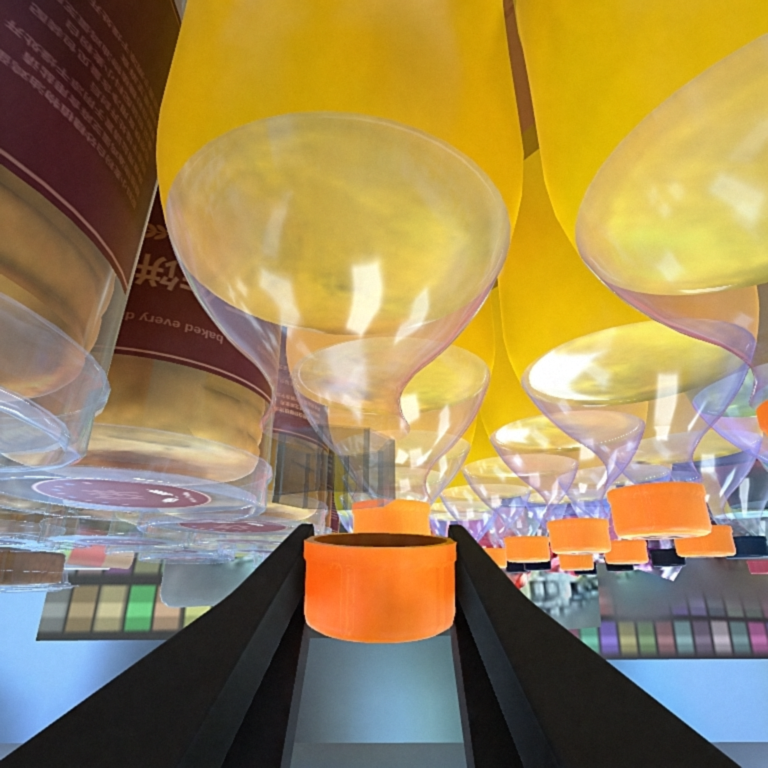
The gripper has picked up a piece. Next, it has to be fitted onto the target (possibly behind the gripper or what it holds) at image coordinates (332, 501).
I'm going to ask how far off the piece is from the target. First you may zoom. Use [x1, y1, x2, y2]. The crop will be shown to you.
[200, 428, 540, 768]
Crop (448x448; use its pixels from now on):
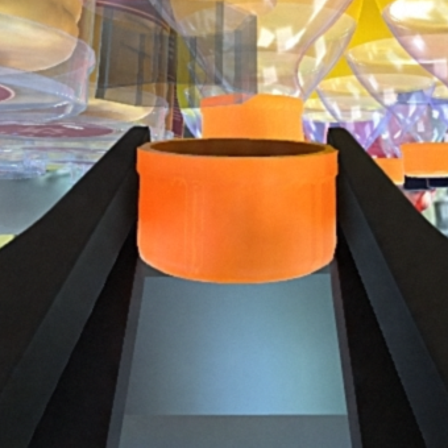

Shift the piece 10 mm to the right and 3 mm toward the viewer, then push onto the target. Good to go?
No. That move goes the wrong way. Swing the piece's rear end 10.6 degrees toward the viewer, pivoting on its leading end. Move the piece 10 mm to the left and 3 mm toward the viewer. Then slide it straight on.

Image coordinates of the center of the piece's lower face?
[237, 146]

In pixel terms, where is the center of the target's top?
[174, 96]

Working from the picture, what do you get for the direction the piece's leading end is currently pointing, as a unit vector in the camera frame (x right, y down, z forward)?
[0.01, -0.98, 0.21]

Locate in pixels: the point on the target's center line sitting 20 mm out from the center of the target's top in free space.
[169, 235]

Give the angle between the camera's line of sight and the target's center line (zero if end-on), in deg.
80.9 degrees

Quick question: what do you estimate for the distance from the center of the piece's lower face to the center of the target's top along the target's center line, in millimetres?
7 mm

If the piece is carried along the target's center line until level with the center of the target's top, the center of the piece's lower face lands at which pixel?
[238, 99]
